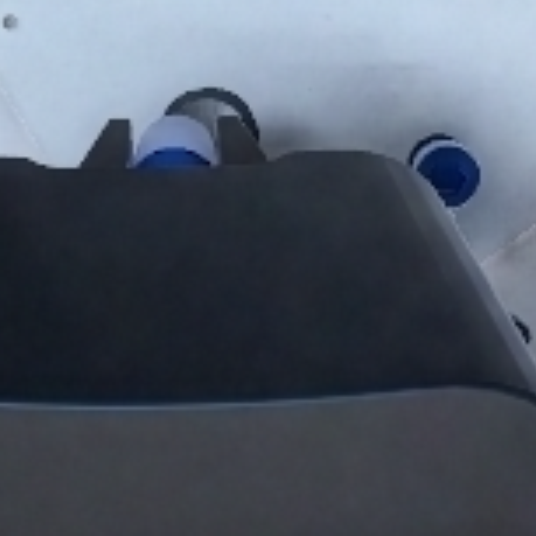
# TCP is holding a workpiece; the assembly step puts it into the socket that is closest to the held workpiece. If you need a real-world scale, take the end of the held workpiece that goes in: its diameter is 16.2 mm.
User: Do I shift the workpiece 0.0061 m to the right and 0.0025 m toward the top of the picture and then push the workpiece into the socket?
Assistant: Not yet. Swing the workpiece's rear end 8° to the left, pivoting on its leading end. Then make that move, and slide it straight in.

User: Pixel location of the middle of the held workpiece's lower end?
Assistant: [176, 152]

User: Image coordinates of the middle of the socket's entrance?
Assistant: [207, 138]

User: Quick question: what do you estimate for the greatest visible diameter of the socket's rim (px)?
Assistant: 80

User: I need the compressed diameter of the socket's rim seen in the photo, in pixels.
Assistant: 78

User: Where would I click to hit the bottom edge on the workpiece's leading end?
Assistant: [176, 189]

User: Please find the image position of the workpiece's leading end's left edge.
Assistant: [137, 152]

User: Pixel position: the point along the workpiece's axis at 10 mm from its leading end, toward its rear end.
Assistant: [175, 159]

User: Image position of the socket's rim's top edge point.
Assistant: [207, 98]

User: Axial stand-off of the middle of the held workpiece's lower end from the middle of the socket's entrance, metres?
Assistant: Hard to tell when looking along the axis: probably 0.0010 to 0.0240 m. A side view would settle it.

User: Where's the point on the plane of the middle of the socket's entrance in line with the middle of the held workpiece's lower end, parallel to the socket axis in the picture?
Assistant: [179, 149]

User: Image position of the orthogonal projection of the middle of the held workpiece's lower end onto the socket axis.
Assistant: [205, 141]

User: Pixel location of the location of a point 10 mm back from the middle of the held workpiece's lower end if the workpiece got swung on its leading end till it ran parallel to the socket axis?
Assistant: [168, 158]
